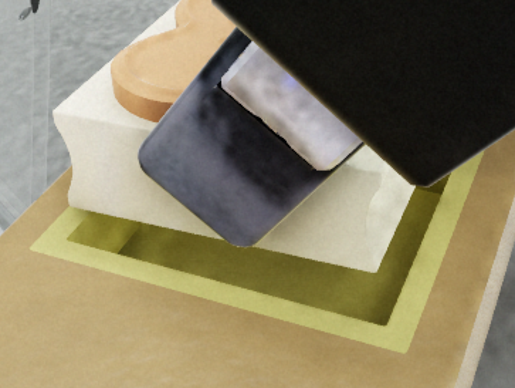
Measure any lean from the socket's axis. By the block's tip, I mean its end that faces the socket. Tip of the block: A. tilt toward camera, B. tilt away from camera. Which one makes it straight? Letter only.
B

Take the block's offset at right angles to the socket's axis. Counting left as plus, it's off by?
1.2 mm

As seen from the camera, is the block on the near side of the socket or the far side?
far

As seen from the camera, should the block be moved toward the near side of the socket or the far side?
near

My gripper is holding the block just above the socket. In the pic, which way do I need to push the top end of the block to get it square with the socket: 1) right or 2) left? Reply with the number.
1
